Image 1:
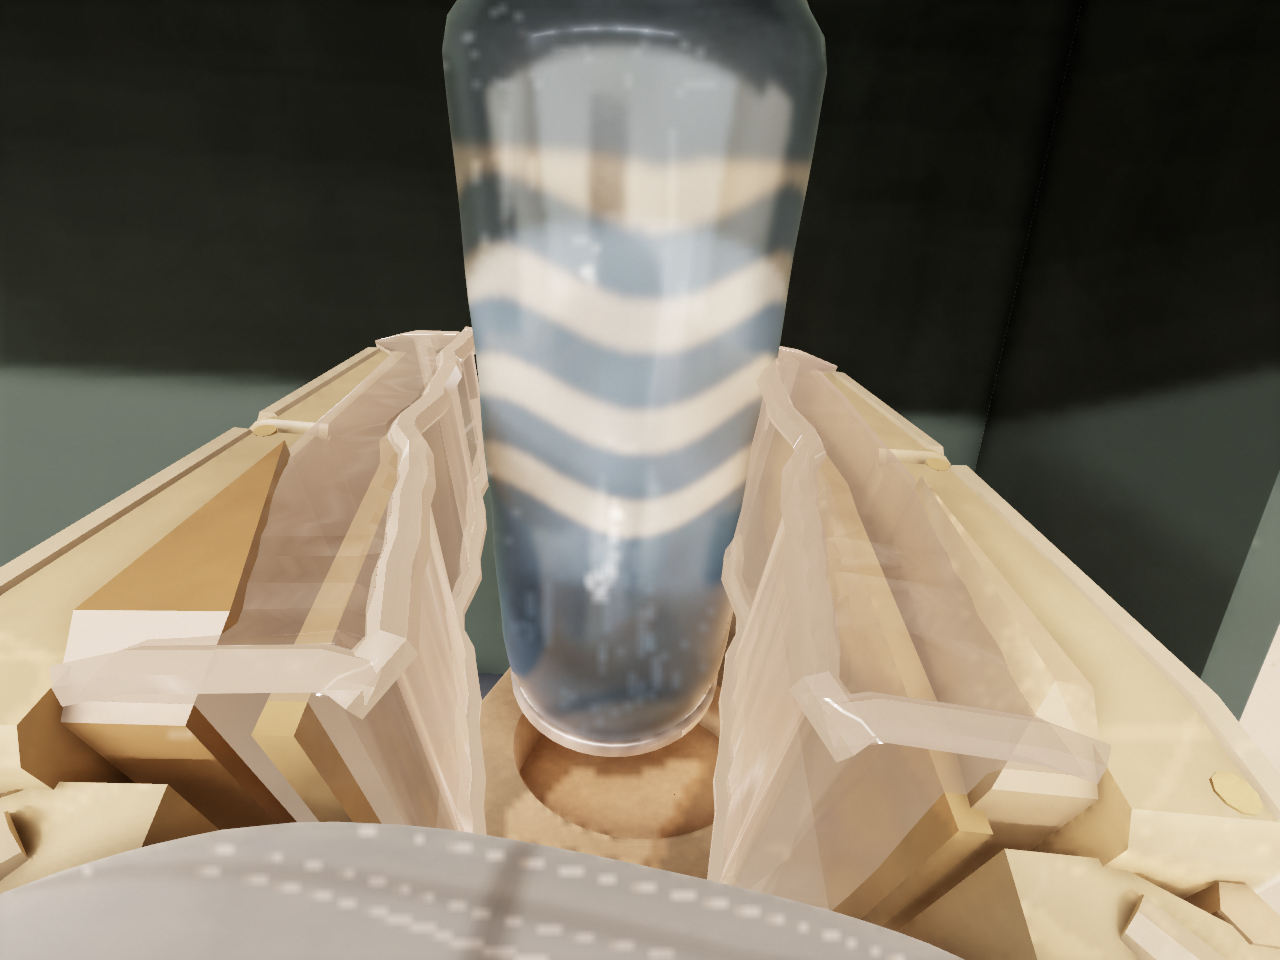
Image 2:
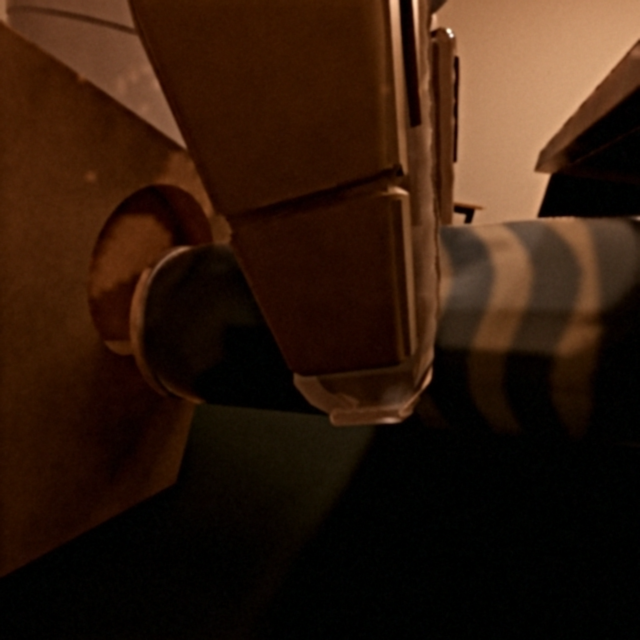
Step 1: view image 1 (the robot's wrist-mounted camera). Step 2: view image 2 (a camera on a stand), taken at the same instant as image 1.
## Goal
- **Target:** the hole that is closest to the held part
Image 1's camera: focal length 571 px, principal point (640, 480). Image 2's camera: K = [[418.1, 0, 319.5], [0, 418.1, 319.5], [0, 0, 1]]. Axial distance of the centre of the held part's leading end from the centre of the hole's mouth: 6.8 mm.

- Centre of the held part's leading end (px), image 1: (615, 664)
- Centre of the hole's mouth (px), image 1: (637, 732)
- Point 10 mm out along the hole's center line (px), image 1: (639, 695)
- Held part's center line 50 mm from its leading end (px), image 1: (620, 497)
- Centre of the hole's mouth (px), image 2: (162, 274)
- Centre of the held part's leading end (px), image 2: (188, 323)
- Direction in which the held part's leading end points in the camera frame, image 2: [-0.93, -0.01, 0.36]
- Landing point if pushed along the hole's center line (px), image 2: (171, 318)
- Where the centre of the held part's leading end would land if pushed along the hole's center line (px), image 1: (614, 687)
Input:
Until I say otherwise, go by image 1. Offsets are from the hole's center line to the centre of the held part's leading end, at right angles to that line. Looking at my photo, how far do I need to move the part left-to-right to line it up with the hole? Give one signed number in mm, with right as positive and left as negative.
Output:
+6 mm
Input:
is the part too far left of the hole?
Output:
yes
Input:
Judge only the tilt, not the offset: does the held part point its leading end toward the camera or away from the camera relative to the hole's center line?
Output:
Away
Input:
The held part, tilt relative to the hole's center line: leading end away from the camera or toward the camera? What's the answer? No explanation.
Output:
Away
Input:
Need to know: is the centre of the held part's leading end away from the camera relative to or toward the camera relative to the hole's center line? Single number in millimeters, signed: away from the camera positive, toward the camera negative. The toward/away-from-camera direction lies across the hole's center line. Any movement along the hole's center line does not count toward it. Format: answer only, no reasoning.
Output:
16
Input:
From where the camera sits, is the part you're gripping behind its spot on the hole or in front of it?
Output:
Behind
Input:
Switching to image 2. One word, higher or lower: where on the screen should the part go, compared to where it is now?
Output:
higher
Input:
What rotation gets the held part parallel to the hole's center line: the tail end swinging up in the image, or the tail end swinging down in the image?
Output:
Down
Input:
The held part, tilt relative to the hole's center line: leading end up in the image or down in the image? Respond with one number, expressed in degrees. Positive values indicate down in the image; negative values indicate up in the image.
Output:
14
